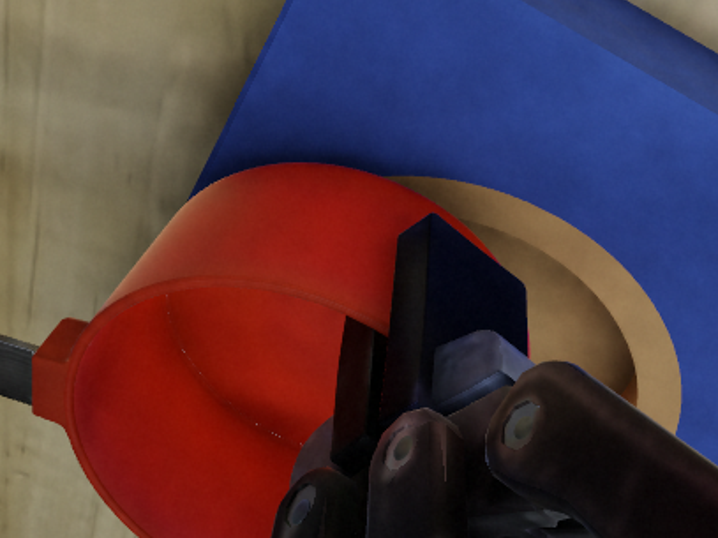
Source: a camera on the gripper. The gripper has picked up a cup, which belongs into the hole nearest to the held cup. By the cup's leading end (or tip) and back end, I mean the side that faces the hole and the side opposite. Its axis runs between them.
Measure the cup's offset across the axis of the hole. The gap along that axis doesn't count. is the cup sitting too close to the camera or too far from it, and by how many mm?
too close to the camera, 6.8 mm
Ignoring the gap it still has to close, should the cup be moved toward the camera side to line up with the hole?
No
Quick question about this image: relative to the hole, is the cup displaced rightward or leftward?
It's displaced leftward.
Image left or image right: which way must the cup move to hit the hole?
Image right
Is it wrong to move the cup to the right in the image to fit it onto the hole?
No
